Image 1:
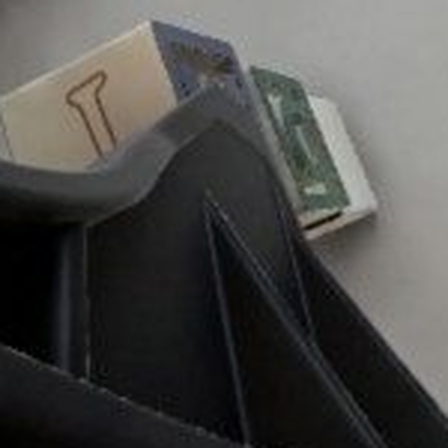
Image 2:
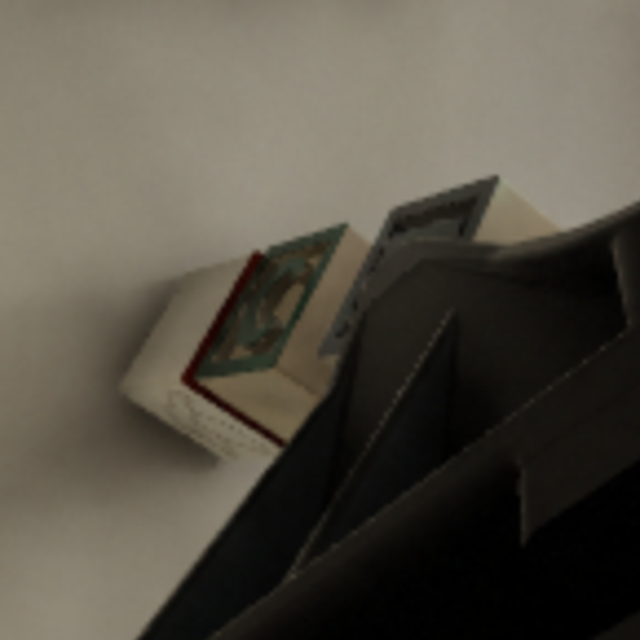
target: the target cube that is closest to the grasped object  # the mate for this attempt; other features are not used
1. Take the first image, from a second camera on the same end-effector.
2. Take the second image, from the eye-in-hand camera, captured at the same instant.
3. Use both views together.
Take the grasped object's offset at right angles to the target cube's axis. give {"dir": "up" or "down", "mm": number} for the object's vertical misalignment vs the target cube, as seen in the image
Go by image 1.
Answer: {"dir": "up", "mm": 2.3}
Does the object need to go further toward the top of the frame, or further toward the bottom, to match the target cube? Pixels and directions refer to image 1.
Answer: Further toward the bottom
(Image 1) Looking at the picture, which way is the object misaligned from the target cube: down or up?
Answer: Up
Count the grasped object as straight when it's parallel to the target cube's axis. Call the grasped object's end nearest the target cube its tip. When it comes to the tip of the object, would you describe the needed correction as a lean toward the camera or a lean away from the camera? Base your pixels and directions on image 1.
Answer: Away
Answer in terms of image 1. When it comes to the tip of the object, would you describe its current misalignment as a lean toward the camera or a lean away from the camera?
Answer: Toward
